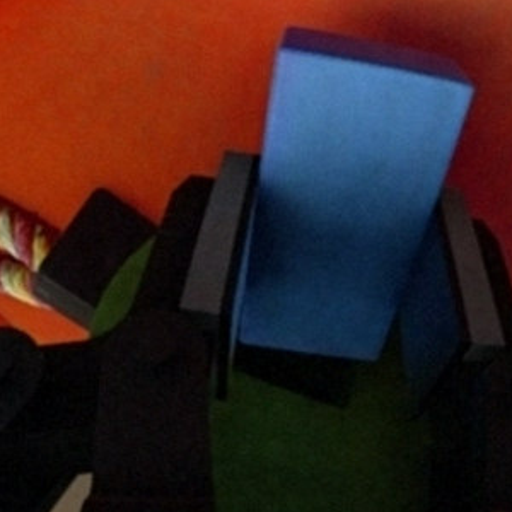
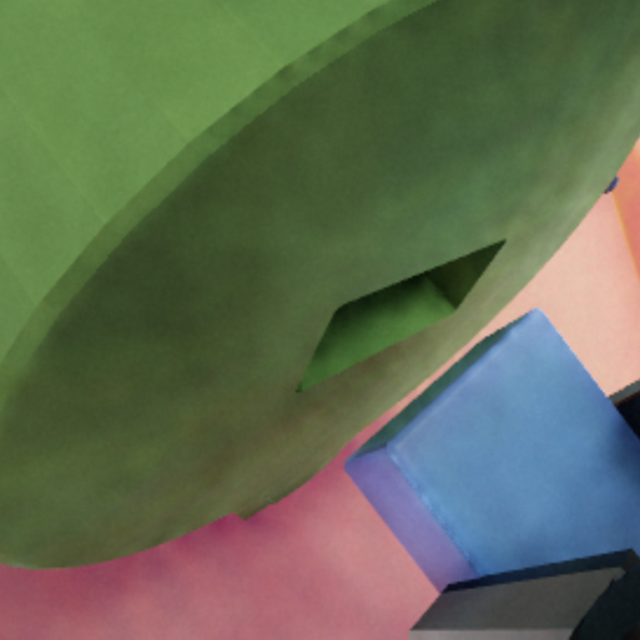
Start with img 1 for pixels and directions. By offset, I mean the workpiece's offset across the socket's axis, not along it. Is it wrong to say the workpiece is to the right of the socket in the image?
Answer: No

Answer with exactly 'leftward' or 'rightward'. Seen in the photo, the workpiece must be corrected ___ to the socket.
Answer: leftward

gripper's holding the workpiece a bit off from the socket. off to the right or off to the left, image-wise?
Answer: to the right

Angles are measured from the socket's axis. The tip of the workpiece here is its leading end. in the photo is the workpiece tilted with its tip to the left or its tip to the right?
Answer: right

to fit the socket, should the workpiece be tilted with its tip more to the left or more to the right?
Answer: left

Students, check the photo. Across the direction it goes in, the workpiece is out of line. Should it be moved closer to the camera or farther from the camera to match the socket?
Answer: Closer

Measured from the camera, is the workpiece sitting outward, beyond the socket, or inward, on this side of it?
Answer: Outward

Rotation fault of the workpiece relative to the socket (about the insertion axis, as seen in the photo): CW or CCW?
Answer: CCW

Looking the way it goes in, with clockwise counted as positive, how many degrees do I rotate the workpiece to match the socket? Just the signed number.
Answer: +11

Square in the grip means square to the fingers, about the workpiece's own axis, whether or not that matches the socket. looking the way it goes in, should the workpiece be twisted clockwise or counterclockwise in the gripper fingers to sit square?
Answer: counterclockwise

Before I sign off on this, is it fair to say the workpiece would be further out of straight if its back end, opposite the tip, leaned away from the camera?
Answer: Yes

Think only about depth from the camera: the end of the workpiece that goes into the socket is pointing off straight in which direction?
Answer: Toward the camera
